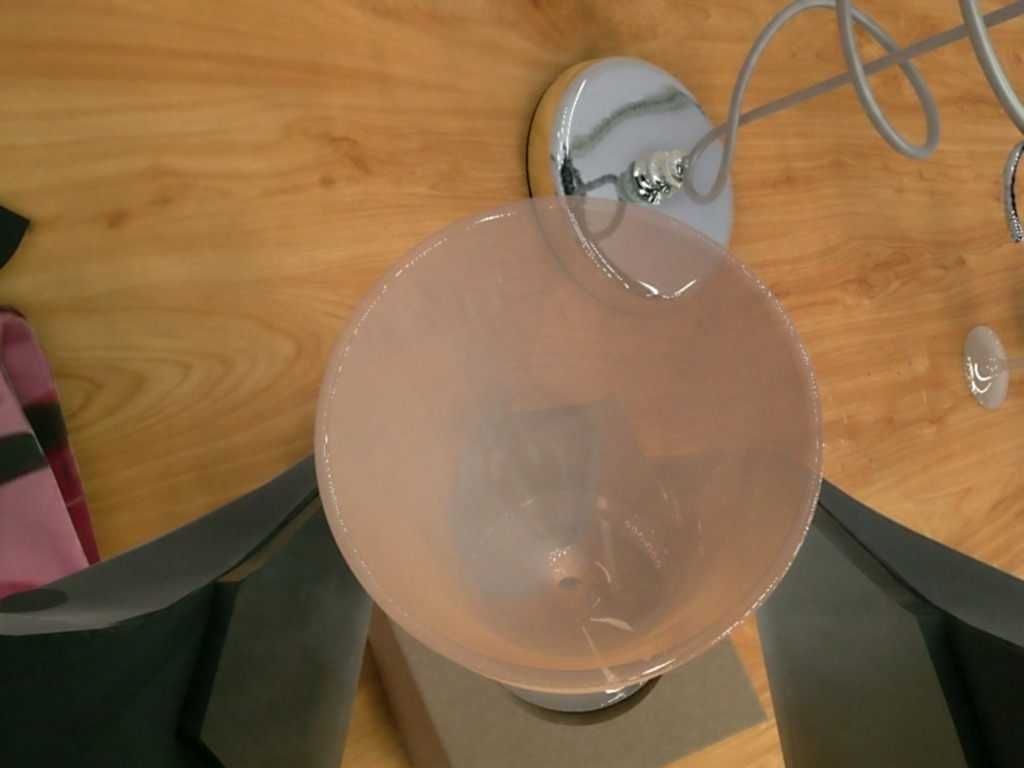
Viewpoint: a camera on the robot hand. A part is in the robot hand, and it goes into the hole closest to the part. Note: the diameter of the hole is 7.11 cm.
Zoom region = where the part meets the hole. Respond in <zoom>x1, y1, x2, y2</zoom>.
<zoom>260, 238, 790, 768</zoom>
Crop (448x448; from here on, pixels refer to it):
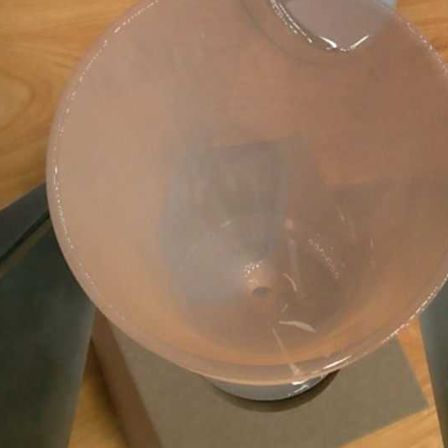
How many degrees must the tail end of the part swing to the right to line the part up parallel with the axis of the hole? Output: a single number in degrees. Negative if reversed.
+1
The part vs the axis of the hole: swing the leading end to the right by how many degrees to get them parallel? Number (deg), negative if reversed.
-1
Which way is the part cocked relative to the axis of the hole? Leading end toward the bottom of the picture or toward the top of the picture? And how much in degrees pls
13° down
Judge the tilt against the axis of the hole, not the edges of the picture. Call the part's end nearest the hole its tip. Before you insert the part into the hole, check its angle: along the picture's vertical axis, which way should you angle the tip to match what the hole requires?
Up
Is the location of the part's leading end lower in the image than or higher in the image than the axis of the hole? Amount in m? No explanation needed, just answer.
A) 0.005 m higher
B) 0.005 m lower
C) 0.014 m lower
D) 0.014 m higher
D
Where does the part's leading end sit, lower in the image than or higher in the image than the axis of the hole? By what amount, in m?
0.014 m higher
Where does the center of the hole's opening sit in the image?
(265, 325)
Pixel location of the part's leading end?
(262, 303)
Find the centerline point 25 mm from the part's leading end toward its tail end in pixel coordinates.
(262, 296)
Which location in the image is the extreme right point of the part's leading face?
(354, 303)
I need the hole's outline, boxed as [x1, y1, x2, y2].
[182, 241, 350, 411]
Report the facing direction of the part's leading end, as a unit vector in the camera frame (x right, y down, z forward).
[0.07, 0.31, 0.95]
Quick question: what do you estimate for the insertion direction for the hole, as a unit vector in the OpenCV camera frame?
[0.06, 0.09, 0.99]
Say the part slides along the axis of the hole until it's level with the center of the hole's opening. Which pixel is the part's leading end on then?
(262, 293)
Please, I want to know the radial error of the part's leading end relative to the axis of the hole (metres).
0.014
